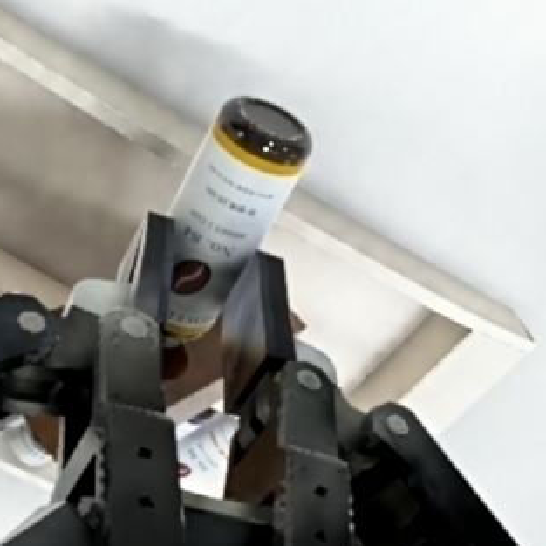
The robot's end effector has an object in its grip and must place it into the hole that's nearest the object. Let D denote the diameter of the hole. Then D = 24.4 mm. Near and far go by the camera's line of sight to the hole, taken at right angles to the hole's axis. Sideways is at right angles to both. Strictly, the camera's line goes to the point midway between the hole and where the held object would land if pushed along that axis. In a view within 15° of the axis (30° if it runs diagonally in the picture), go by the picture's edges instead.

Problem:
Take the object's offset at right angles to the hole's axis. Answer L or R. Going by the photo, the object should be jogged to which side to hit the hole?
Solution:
R

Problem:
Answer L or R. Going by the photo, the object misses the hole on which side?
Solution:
L

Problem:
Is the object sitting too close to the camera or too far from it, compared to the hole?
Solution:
Too close

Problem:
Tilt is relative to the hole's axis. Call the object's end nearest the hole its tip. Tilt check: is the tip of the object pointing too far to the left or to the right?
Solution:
right

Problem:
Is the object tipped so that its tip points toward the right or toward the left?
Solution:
Its tip points toward the right.

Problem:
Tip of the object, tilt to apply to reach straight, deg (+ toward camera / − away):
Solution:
6°

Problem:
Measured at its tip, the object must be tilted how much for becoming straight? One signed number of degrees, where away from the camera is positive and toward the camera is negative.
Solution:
-6°
